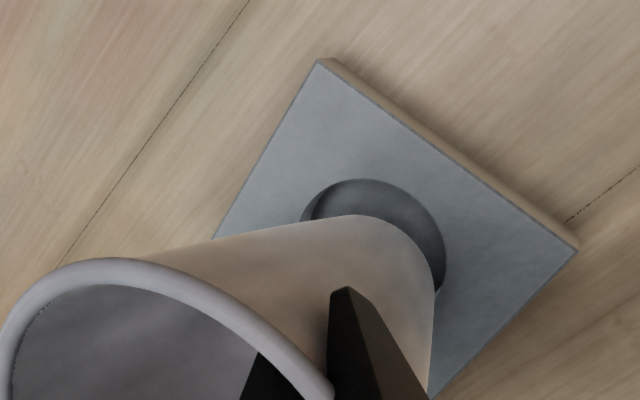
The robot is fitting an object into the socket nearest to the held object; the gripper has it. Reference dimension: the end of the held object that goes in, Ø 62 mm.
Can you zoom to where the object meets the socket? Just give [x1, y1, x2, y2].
[220, 40, 580, 400]
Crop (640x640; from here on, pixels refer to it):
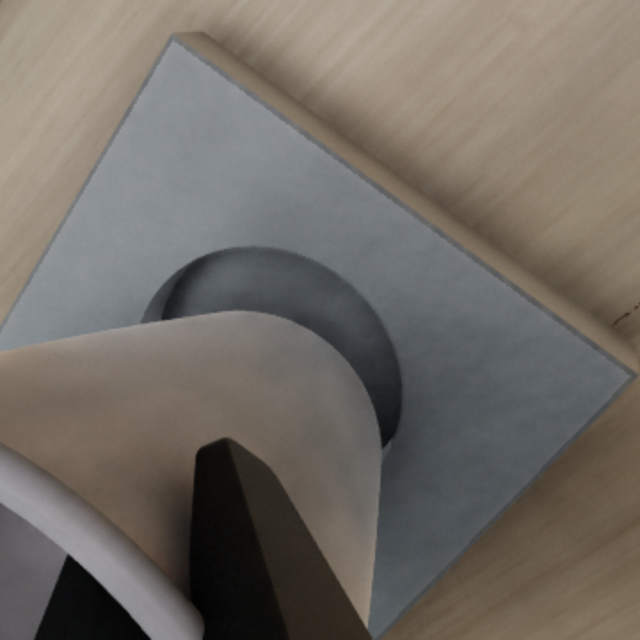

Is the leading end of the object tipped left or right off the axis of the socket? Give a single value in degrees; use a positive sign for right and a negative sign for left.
3

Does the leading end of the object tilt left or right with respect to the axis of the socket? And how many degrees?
3° right

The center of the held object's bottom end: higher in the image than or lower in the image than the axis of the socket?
Lower

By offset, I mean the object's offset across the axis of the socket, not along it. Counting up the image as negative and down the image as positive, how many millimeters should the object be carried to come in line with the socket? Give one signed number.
-8.8 mm

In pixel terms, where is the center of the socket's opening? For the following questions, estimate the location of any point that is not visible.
[261, 382]

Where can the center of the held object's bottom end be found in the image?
[257, 431]

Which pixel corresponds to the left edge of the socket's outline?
[133, 365]

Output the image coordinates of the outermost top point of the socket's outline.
[264, 246]

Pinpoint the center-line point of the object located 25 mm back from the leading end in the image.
[212, 478]

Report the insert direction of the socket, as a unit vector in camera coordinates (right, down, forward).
[0.37, -0.25, 0.90]

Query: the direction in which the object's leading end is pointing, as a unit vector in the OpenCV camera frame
[0.42, -0.25, 0.87]

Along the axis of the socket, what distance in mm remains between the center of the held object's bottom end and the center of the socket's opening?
6.8 mm

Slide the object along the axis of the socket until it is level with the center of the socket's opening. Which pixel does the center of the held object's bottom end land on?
[266, 419]
